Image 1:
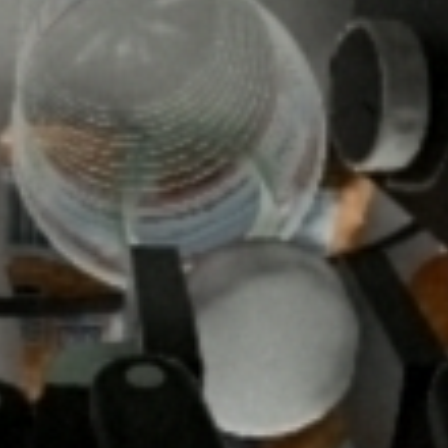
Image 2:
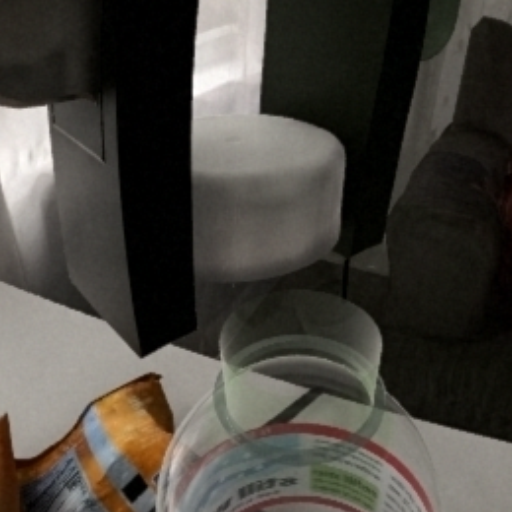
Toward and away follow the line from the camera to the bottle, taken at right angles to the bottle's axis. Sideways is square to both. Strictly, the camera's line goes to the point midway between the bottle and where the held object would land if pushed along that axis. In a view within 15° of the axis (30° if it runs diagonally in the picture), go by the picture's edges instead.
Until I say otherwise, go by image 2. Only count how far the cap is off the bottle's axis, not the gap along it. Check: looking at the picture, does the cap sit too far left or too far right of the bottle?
Too far left
